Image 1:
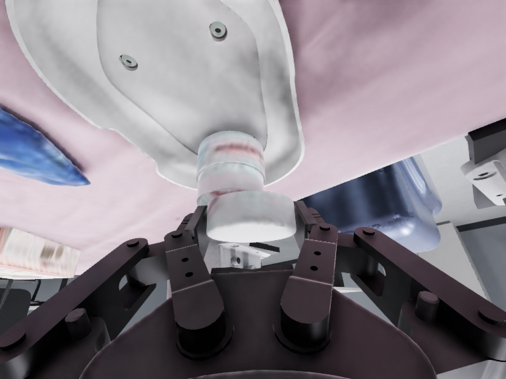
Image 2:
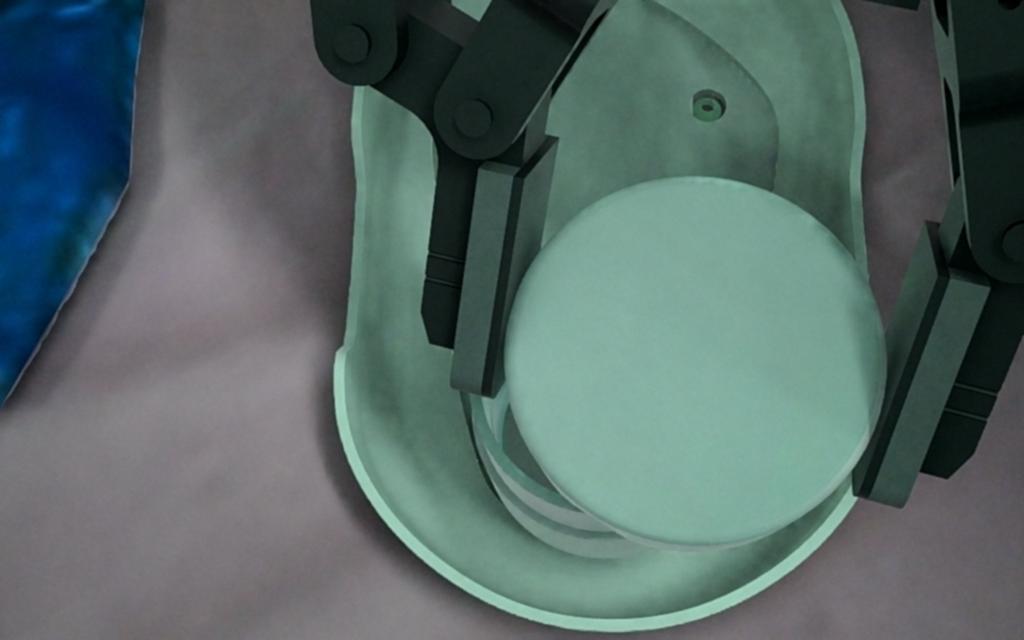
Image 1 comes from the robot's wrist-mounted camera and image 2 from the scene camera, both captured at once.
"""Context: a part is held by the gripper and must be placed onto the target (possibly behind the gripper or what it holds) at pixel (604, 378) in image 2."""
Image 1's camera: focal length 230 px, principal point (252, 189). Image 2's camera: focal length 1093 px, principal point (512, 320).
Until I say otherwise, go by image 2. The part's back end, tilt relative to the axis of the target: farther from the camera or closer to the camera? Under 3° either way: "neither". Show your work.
If it were straight, the part would be seen about 17° from end-on
It's seen about 12° from end-on
Its back end leans 17 - 12 = 5° closer to the camera, so its leading end points farther from the camera
Answer: Closer
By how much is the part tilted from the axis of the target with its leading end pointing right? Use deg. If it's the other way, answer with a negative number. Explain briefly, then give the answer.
Leading end at (686, 377)
10 mm back along its center line: (689, 363)
If it were straight, that would be at (691, 359)
The difference has a component of 1.4 px left
At about 6.6 px/mm, that's 1.4 / 6.6 = 0.2 mm
Its back end leans asin(0.2 / 10) = 1° that way, so its leading end points right
Answer: 1
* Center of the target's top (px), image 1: (231, 203)
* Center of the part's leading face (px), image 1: (250, 206)
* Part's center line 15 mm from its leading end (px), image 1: (251, 228)
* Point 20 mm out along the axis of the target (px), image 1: (231, 232)
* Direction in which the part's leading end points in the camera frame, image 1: [-0.03, -0.92, 0.38]
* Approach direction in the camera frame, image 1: [-0.04, -0.89, 0.46]
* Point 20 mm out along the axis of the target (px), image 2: (604, 340)
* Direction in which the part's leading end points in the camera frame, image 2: [0.11, 0.26, 0.96]
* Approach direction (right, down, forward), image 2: [0.08, 0.33, 0.94]
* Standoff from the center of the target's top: 3.6 mm
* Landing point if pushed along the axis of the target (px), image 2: (685, 383)
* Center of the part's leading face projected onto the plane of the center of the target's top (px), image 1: (250, 201)
